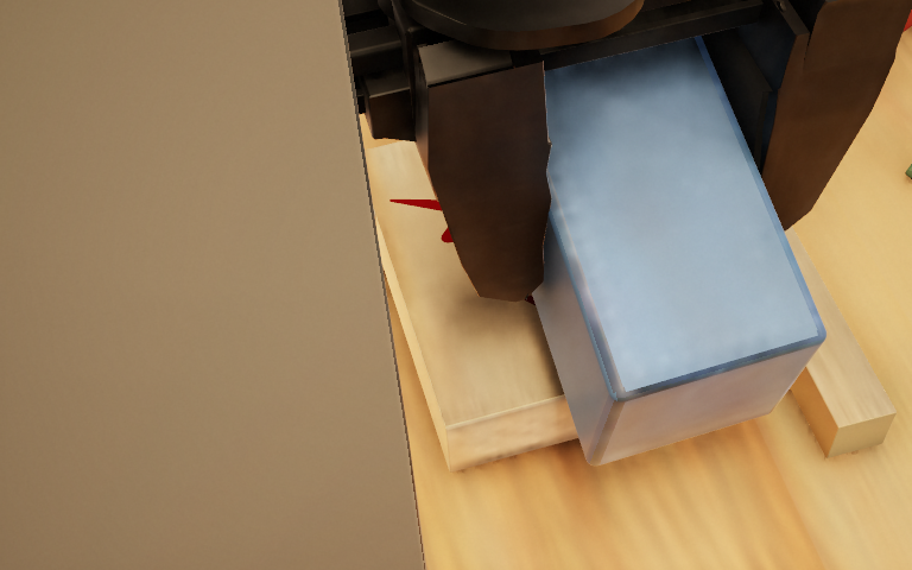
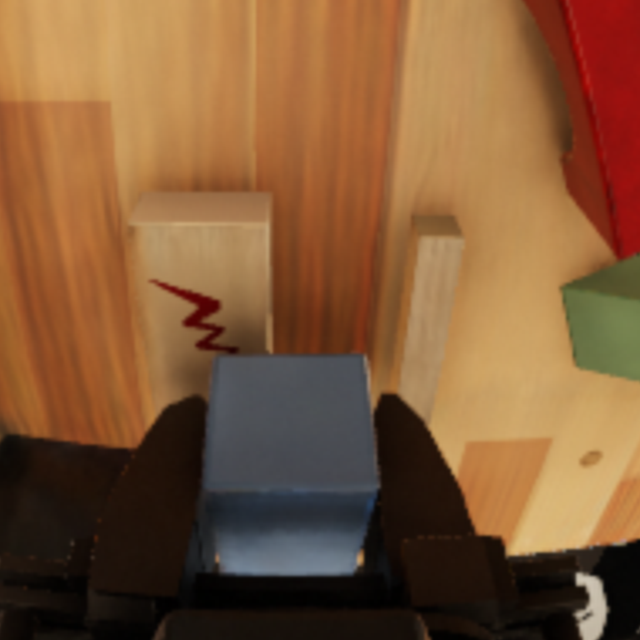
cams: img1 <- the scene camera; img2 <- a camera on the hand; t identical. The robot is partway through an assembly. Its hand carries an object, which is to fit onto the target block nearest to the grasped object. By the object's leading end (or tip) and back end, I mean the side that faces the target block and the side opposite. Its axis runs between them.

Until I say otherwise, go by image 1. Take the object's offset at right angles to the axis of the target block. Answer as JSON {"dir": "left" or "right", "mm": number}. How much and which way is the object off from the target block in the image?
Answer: {"dir": "right", "mm": 22.4}
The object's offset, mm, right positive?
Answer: 22.4 mm
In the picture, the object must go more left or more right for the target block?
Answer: More left
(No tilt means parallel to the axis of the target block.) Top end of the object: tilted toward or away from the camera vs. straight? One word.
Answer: toward
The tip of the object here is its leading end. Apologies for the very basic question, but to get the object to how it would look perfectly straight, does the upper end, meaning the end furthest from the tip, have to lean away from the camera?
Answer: Yes
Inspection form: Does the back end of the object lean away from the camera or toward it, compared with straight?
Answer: The back end leans 13° toward the camera.
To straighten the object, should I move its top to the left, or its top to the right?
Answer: Top to the left
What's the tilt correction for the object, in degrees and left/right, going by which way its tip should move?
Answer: 5° right
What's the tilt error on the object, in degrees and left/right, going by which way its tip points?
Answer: 5° left
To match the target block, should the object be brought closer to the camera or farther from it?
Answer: Farther
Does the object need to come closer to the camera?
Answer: No.
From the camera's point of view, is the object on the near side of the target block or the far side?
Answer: The near side.
